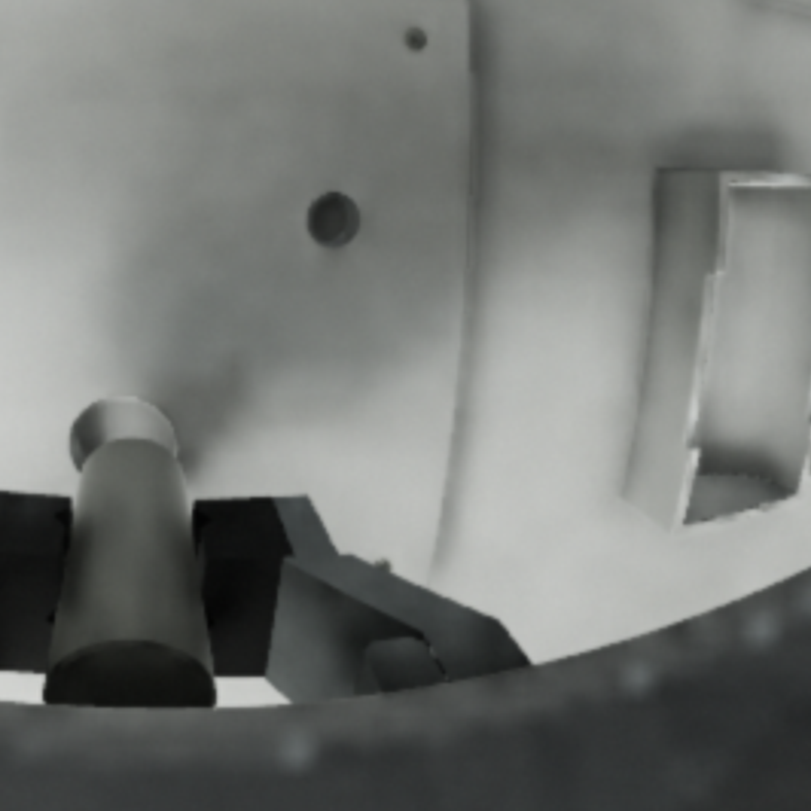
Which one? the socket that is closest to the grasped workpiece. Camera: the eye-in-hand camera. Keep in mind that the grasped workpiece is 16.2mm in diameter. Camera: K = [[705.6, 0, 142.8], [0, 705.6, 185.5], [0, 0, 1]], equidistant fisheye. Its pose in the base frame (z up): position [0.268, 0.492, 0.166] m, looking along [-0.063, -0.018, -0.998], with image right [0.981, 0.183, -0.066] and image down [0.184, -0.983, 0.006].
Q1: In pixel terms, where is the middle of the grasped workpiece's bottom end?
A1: (132,483)
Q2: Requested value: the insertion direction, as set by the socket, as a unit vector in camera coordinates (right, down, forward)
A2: [0.07, -0.01, 1.00]
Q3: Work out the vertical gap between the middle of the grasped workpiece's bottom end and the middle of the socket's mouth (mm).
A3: 6.6 mm
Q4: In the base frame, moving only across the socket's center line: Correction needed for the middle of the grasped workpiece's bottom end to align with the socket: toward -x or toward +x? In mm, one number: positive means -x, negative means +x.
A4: 2.7
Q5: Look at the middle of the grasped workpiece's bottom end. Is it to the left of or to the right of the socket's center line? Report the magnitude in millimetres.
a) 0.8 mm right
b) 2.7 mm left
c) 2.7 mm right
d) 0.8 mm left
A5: c
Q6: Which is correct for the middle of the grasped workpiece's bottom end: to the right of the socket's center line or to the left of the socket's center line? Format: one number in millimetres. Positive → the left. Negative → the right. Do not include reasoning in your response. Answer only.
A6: -2.7
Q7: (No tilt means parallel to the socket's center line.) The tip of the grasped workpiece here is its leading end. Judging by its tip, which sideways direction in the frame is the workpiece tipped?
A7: Left
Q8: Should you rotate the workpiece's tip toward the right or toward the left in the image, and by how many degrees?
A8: Toward the right, 5°
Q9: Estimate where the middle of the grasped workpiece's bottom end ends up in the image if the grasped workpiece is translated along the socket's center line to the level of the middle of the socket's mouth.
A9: (135,467)
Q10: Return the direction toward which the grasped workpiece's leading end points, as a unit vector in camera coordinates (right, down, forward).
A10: [-0.01, -0.04, 1.00]
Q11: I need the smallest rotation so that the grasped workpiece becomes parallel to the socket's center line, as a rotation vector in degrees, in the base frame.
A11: [-1, -5, 0]
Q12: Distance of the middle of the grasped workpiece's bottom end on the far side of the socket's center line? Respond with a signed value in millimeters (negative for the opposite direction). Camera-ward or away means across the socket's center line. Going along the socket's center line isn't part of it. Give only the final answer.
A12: 3.0
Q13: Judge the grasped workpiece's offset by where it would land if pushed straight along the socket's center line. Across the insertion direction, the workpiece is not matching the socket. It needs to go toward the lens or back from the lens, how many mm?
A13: Toward the lens, 3.0 mm.
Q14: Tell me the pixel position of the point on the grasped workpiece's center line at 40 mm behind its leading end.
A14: (130,648)
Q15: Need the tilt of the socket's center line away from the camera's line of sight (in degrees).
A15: 22°
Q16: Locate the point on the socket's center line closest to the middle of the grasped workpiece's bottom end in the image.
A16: (118,462)
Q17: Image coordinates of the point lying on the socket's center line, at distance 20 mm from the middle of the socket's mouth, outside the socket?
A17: (108,499)
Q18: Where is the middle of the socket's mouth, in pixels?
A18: (122,447)
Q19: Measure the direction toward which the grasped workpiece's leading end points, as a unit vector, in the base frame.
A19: [-0.08, 0.02, -1.00]
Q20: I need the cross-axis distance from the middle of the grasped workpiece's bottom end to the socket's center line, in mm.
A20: 4.1 mm
